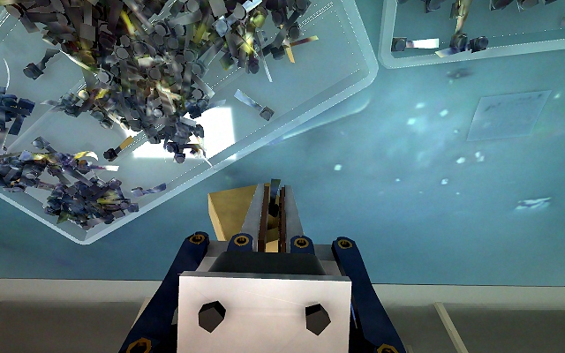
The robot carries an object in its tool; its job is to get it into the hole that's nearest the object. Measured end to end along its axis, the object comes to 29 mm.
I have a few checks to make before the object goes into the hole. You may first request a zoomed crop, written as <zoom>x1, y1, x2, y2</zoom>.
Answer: <zoom>220, 150, 320, 250</zoom>
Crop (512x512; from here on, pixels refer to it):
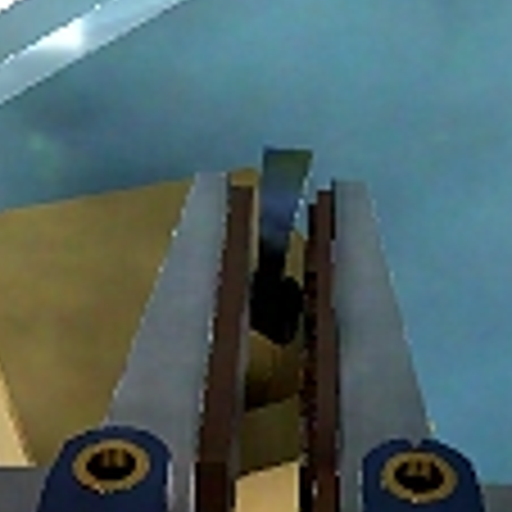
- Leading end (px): (272, 326)
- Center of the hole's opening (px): (254, 370)
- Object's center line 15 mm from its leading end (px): (288, 235)
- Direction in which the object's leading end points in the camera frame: [-0.15, 0.84, 0.52]
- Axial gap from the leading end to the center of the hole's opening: 0.9 cm
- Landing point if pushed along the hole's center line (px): (264, 377)

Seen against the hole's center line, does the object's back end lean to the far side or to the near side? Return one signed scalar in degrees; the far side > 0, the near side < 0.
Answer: +3.1

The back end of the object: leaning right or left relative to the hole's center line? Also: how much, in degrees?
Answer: 0.7° right

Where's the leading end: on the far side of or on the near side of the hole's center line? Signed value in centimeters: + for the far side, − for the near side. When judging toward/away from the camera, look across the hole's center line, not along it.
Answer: -0.1
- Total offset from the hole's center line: 0.2 cm
